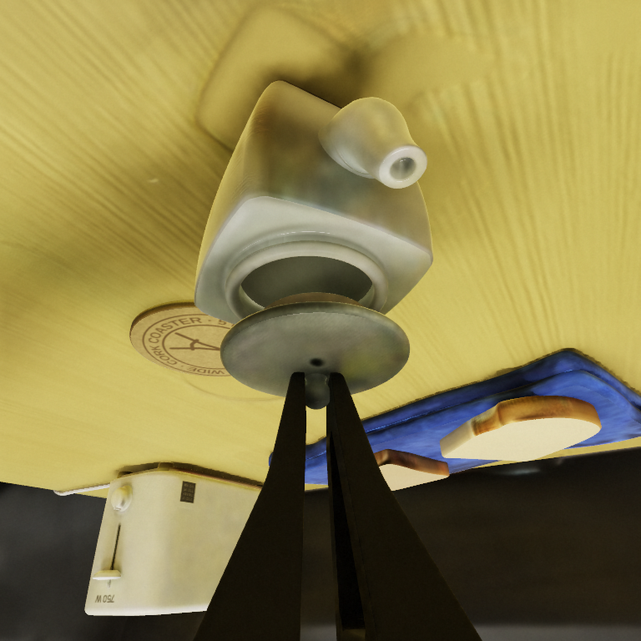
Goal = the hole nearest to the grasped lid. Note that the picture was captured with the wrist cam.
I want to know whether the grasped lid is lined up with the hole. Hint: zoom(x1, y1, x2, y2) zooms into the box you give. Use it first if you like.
zoom(170, 210, 400, 440)
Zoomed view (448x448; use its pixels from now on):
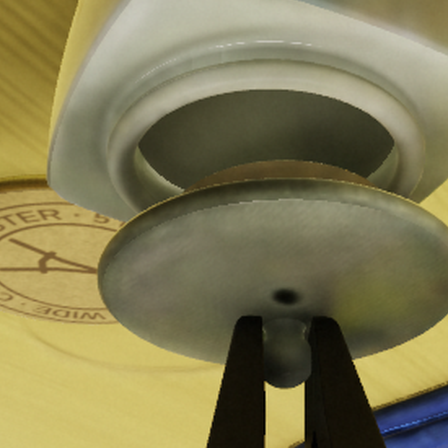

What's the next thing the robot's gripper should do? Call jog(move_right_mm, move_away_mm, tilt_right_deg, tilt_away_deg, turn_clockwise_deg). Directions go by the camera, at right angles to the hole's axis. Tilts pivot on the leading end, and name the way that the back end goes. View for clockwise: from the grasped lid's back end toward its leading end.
jog(-2.0, -8.9, 0, 1, 0)
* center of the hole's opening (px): (268, 178)
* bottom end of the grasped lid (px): (281, 226)
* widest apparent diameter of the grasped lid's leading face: 232 px
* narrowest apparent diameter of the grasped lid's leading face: 123 px
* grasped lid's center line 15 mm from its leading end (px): (283, 311)
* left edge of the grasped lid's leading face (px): (166, 228)
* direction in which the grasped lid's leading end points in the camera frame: [-0.03, -0.84, 0.54]
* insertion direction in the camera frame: [-0.02, -0.85, 0.52]
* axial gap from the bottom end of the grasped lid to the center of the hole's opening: 0.32 cm
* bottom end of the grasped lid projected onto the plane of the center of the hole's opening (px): (281, 209)
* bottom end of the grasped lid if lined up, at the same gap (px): (268, 196)
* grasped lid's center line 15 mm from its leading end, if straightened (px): (283, 312)
